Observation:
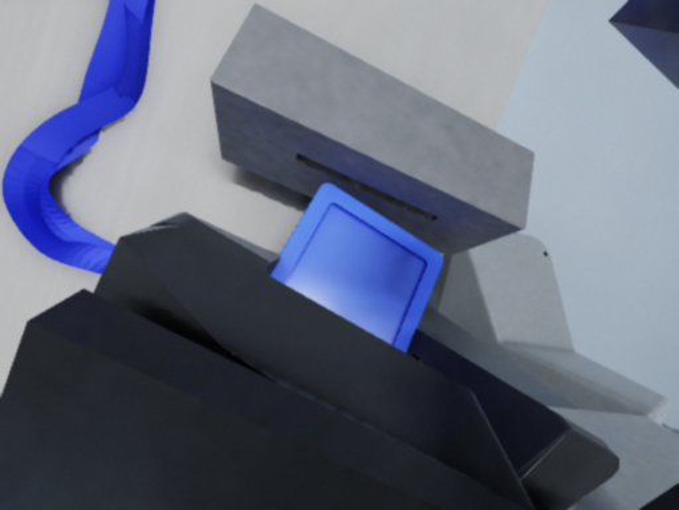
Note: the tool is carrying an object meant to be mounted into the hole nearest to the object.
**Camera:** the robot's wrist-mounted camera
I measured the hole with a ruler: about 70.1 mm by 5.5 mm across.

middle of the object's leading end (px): [386, 220]
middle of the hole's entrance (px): [369, 189]
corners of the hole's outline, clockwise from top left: [297, 153], [438, 217], [431, 221], [295, 160]
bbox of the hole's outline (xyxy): [295, 153, 438, 221]
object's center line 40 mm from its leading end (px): [349, 295]
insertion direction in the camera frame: [0.30, -0.90, 0.31]
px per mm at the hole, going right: 2.2
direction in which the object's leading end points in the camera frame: [0.44, -0.84, 0.30]
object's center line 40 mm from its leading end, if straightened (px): [363, 300]
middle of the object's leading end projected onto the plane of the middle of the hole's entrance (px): [389, 206]
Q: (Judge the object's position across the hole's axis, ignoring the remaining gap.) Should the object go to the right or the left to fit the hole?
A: It should go to the left.
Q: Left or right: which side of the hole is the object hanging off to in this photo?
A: right
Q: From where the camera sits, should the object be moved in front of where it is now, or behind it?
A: in front
